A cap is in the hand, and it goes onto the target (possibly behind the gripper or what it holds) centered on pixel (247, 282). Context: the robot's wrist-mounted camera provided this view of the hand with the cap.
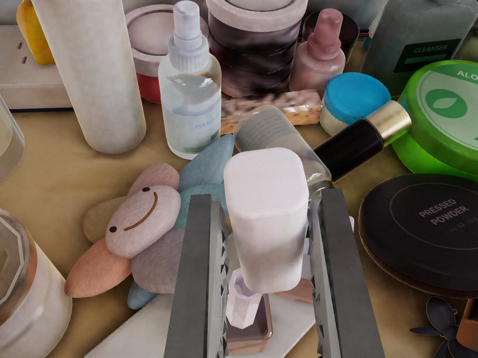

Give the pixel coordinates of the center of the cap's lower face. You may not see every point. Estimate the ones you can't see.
(270, 265)
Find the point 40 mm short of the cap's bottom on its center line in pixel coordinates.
(265, 188)
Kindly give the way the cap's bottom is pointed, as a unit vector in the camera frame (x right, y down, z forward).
[0.09, 0.56, 0.82]
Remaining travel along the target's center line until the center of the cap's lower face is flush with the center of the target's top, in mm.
43.6 mm
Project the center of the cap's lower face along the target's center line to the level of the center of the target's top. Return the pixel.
(256, 311)
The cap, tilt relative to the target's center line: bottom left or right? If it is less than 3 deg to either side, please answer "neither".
Right
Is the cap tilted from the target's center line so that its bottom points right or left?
Right
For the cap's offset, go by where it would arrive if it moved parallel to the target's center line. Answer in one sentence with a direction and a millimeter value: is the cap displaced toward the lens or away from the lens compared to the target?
It is displaced 9.9 mm toward the lens.
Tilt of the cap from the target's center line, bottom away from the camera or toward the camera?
Away
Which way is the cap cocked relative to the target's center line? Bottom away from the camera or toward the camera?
Away
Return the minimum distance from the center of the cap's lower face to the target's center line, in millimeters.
11.5 mm
